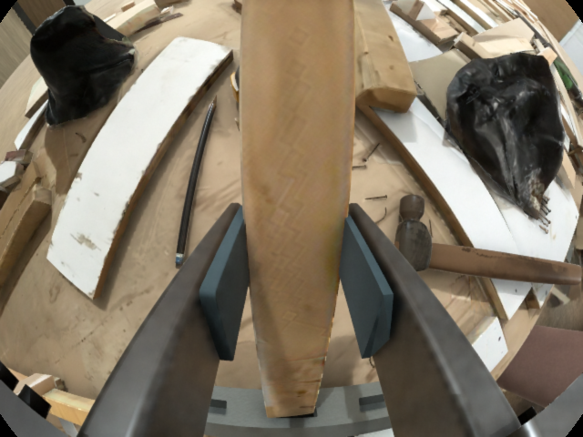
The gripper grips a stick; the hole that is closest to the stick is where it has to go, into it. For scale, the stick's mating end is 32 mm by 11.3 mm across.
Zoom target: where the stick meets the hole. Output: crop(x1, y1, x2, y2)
crop(240, 317, 360, 437)
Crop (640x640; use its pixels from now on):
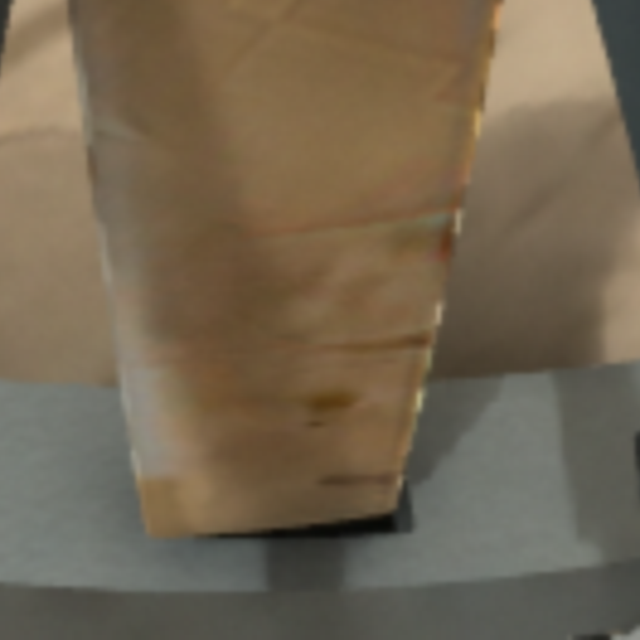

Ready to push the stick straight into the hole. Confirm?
Not yet. Turn the stick 6.1 degrees clockwise, as seen from its rear end. Shift the stick 2.5 mm to the right. Then slide it straight in.

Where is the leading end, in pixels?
(267, 493)

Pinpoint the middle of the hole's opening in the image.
(286, 499)

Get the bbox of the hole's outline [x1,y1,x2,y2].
[159, 455, 414, 539]

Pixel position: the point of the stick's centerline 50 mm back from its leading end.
(270, 325)

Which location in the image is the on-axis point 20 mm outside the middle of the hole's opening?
(290, 446)

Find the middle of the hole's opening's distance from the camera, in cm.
18.6 cm

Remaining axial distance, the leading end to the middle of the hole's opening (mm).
1.4 mm

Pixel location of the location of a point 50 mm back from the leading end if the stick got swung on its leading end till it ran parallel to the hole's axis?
(272, 331)

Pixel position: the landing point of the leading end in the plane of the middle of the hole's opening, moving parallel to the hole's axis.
(267, 497)
